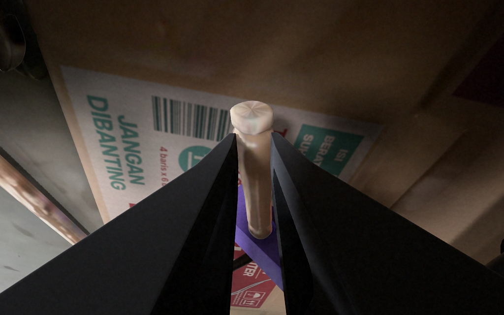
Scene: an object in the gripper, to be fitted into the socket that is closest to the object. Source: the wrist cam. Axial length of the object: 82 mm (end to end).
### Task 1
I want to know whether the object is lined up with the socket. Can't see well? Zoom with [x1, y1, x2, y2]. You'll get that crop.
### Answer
[210, 160, 320, 270]
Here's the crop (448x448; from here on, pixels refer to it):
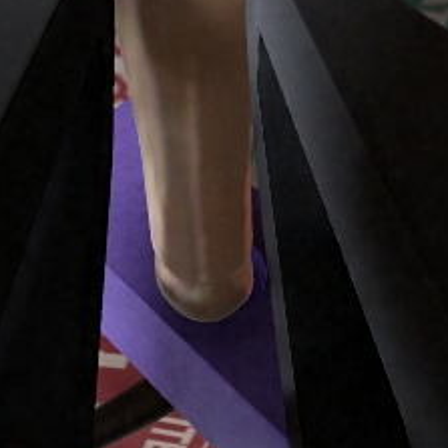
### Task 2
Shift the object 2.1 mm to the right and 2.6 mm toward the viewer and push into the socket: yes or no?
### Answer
No. That move goes the wrong way. Move the object 2.1 mm to the right and 2.6 mm away from the viewer. Then slide it straight in.
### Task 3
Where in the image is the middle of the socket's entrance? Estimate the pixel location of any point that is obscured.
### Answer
(216, 269)
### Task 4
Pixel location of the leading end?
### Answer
(204, 278)
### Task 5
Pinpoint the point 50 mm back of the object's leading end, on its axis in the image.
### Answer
(186, 41)
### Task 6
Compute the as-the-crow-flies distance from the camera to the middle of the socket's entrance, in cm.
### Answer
14.7 cm
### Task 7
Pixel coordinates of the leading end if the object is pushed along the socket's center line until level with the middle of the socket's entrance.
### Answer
(205, 285)
